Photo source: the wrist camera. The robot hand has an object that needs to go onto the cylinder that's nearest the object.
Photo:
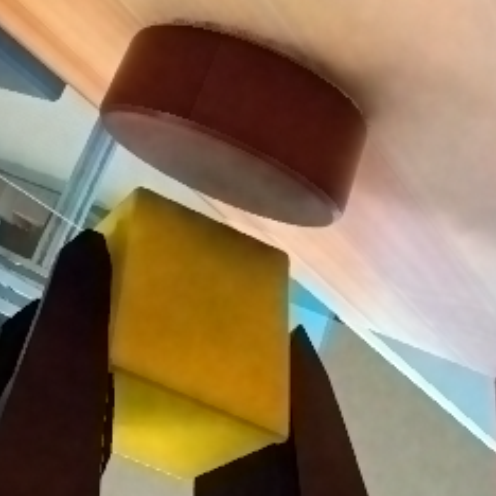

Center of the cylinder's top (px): [211, 172]
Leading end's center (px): [174, 251]
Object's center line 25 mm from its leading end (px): [155, 400]
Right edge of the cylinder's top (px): [335, 229]
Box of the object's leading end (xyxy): [66, 181, 293, 311]
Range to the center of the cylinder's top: 13.6 cm
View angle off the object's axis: 60°
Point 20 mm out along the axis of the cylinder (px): [163, 292]
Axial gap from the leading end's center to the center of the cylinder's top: 11.8 mm
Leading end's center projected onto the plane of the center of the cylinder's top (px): [198, 189]
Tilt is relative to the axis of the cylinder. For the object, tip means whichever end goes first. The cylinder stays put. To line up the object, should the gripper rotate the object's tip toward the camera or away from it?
Rotate the tip 24° toward the camera.
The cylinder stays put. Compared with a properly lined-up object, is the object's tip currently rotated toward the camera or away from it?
The tip is rotated 24° away from the camera.
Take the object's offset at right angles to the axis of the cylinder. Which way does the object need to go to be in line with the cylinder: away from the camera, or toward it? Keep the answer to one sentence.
It needs to go toward the camera.
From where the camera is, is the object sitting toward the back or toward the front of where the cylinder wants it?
back
